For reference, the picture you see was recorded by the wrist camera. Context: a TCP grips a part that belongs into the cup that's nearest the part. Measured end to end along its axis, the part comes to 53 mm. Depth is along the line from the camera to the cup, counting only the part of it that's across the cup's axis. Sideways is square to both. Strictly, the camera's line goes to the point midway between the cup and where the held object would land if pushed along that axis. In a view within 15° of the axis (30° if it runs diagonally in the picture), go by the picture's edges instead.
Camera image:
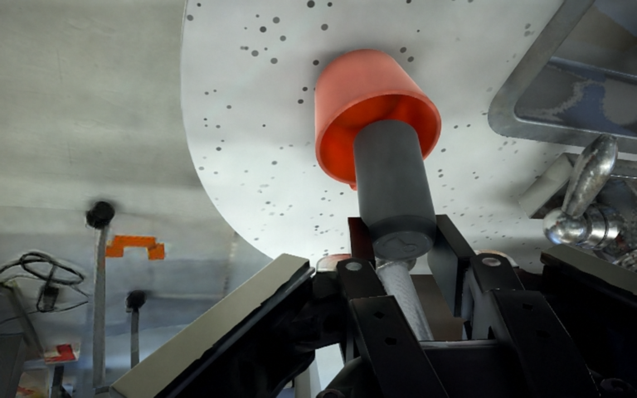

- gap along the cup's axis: 3 mm
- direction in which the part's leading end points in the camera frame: [-0.02, -0.80, 0.59]
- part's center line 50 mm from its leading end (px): (400, 239)

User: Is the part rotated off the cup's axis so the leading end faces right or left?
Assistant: right

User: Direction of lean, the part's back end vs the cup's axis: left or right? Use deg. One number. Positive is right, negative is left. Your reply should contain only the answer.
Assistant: -9
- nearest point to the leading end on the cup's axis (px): (380, 148)
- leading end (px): (384, 140)

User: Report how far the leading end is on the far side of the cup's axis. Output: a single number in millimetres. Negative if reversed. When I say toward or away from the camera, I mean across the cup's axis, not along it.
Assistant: -4

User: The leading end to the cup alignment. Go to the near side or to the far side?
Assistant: far side
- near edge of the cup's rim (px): (362, 101)
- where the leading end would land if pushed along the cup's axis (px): (382, 135)
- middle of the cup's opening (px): (379, 143)
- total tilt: 9°
